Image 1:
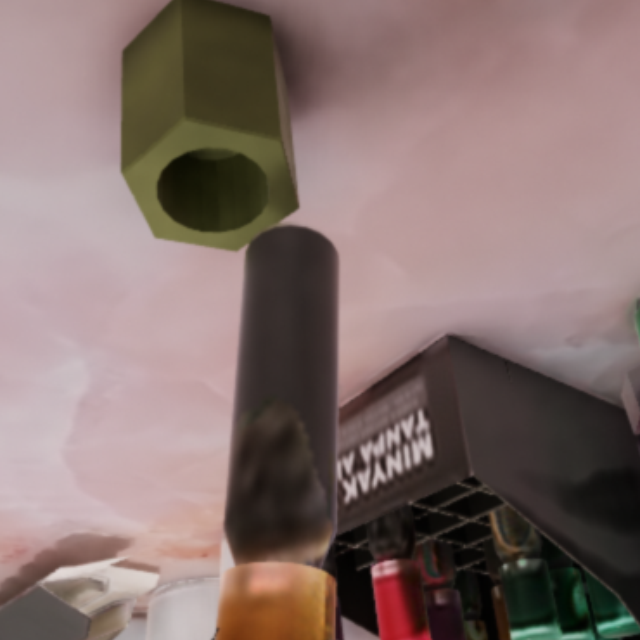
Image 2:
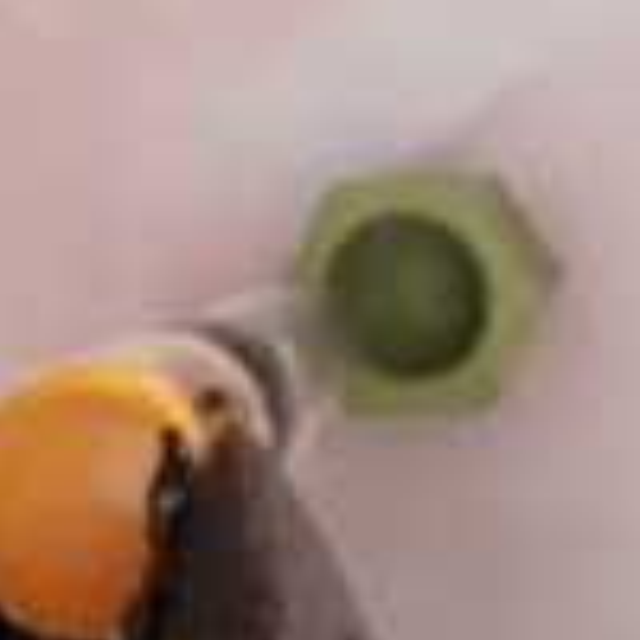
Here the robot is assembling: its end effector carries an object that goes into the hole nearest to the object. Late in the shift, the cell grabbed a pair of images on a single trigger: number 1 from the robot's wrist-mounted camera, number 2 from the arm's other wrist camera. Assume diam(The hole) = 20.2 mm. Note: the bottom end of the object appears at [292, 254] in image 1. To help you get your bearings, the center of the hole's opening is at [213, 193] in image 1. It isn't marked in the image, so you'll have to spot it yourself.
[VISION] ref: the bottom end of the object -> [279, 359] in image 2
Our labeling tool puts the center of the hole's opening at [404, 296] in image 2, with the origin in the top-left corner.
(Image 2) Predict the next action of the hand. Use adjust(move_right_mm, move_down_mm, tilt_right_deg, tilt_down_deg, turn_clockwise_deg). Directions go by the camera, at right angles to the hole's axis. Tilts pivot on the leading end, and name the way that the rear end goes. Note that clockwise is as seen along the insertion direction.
adjust(11.6, -6.1, -7, 1, 0)
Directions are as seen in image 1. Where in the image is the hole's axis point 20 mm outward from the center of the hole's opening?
[218, 283]
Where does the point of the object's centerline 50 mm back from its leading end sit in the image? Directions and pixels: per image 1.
[278, 522]
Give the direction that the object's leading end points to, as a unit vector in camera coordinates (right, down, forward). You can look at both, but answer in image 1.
[0.04, -0.91, 0.42]
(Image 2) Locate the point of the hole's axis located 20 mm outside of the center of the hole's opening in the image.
[371, 310]
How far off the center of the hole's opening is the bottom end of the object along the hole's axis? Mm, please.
15.9 mm
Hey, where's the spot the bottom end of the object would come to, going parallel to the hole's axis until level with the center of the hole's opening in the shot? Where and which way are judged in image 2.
[313, 344]
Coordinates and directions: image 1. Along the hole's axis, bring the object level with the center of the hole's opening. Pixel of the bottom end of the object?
[285, 184]
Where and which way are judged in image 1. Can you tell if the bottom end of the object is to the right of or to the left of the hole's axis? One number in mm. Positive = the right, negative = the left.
13.1
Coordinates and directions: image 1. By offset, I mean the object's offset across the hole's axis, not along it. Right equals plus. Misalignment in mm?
13.1 mm
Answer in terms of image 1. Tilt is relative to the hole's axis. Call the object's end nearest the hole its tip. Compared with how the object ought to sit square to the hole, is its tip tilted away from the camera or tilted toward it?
Away from the camera
